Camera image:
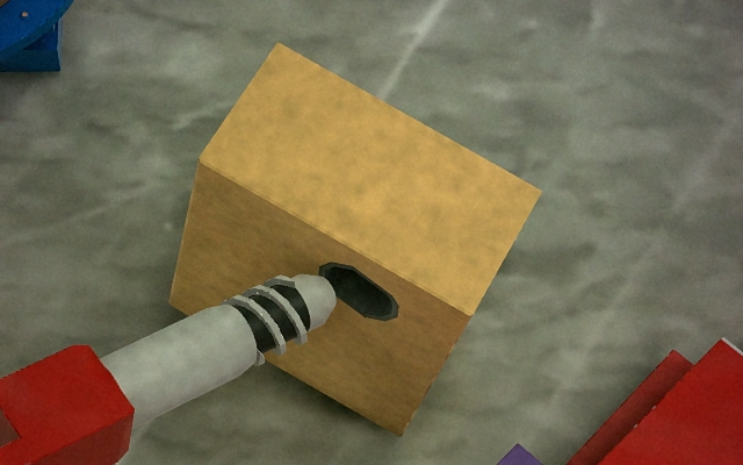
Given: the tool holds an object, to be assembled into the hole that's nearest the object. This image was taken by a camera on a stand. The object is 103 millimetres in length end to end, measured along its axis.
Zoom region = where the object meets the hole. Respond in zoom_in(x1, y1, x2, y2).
zoom_in(60, 85, 440, 465)
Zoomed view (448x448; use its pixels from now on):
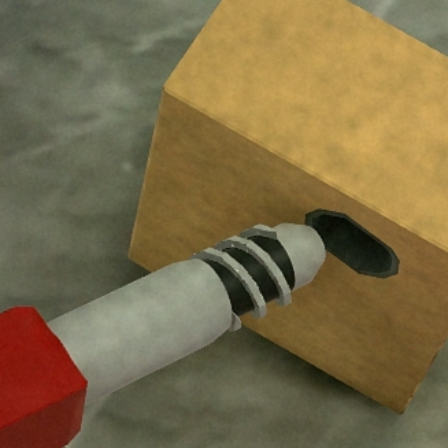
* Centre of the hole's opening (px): (351, 244)
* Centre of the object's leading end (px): (314, 243)
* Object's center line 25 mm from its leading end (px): (190, 303)
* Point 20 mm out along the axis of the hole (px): (295, 337)
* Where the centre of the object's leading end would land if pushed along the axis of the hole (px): (327, 223)
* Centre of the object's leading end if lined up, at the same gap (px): (339, 263)

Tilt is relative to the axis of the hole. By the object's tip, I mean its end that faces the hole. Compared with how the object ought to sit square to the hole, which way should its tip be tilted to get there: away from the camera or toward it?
Toward it

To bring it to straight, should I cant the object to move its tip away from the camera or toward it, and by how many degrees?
Tip toward the camera, 6°

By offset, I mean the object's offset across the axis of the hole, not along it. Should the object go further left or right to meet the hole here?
right

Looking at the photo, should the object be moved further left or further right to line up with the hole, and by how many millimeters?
Further right, 5.3 mm

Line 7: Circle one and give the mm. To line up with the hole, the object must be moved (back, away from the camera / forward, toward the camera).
Back, away from the camera, 1.8 mm

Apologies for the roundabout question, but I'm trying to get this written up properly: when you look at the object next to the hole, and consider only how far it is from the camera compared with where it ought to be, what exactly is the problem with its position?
It's too close to the camera

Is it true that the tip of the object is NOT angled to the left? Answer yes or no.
yes
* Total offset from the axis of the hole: 5.6 mm
